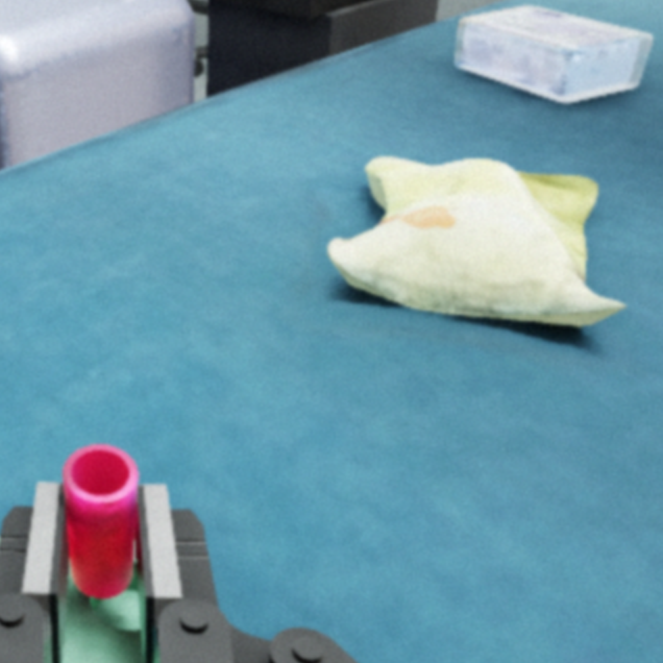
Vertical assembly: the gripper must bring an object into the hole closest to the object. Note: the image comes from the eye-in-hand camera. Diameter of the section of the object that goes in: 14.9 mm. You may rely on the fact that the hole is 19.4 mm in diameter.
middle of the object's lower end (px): (101, 573)
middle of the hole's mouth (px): (130, 594)
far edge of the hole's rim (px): (128, 561)
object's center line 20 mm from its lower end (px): (100, 519)
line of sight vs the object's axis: 34 degrees
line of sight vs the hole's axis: 39 degrees

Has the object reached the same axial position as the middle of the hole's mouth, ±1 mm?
no
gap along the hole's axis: 4.4 mm
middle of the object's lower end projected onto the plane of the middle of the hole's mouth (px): (102, 585)
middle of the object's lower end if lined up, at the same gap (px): (130, 581)

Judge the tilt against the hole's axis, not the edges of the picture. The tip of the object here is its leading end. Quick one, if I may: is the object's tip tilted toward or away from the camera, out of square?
Away

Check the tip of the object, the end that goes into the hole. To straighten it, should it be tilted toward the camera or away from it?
Toward the camera

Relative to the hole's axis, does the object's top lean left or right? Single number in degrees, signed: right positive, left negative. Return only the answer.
1

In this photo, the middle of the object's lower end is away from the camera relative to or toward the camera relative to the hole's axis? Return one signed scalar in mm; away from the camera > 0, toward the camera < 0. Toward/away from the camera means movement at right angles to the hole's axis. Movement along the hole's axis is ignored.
2.5
